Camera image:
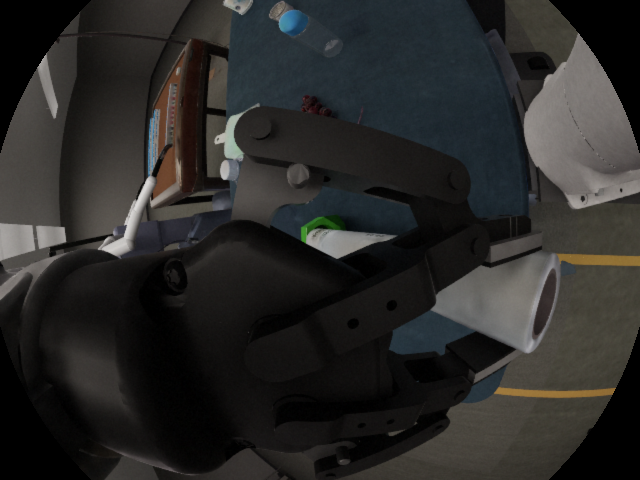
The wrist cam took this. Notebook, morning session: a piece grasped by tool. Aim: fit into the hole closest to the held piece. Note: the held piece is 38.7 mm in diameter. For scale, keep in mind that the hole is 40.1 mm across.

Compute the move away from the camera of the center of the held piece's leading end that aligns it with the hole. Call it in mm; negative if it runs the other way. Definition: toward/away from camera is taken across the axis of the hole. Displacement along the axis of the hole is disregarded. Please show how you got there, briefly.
Leading end at [318, 241], hole at [324, 237]
Gap along the axis ≈ 0.7 mm
Pushed straight in, it lands at [318, 241]
Its miss has a component of 5.0 px toward the camera
Scale that way ≈ 0.63 px/mm
Offset = 5.0 / 0.63 = 7.9 mm
So: 7.9
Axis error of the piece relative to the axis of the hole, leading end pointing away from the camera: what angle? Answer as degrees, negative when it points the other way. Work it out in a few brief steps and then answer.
If it were straight, the piece would be seen about 17° from end-on
It's seen about 17° from end-on
Its back end leans 17 - 17 = 0°
So: 0
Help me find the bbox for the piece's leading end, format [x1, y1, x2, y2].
[305, 228, 330, 254]
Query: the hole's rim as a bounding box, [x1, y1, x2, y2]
[311, 224, 336, 250]
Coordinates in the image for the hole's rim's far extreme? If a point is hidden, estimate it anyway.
[336, 240]
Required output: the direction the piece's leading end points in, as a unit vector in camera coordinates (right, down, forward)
[-0.28, -0.07, 0.96]
